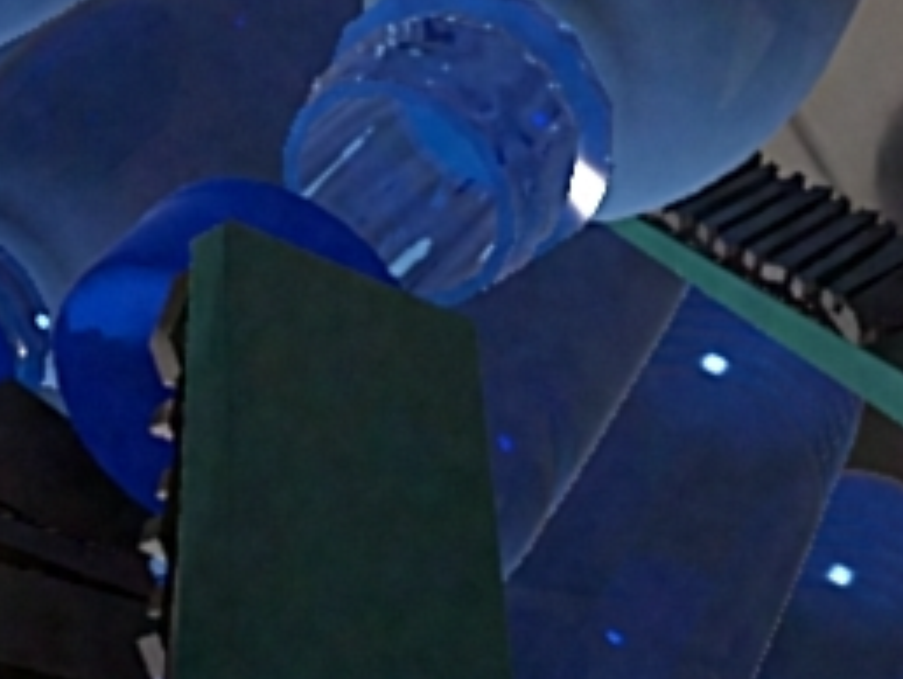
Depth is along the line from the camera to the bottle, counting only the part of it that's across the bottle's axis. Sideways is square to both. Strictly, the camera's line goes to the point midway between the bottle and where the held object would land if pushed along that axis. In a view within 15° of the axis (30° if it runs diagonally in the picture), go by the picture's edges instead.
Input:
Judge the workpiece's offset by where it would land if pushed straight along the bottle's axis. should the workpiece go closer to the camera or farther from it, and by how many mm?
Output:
closer to the camera, 4 mm

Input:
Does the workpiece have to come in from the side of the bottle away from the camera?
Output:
Yes

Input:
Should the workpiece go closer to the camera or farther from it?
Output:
Closer
